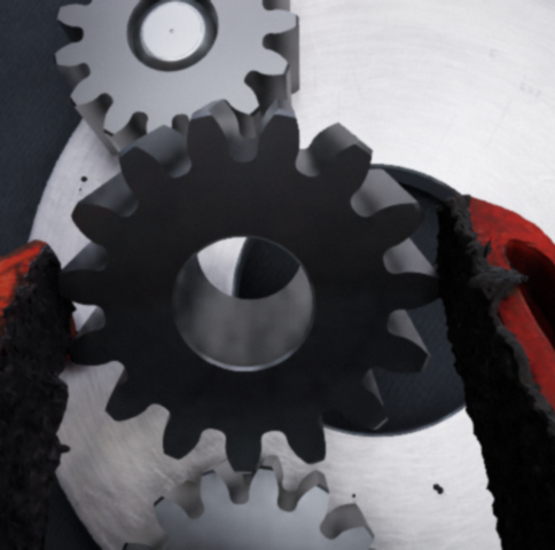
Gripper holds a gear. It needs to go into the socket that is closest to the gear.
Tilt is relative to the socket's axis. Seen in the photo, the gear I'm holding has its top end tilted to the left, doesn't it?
No
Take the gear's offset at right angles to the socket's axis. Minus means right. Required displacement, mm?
-19.7 mm
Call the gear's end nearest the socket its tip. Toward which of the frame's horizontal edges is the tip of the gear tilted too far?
Toward the top edge
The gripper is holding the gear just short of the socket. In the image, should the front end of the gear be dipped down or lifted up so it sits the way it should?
down
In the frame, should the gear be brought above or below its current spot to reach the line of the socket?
Below
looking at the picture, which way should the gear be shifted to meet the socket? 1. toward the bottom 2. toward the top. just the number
1
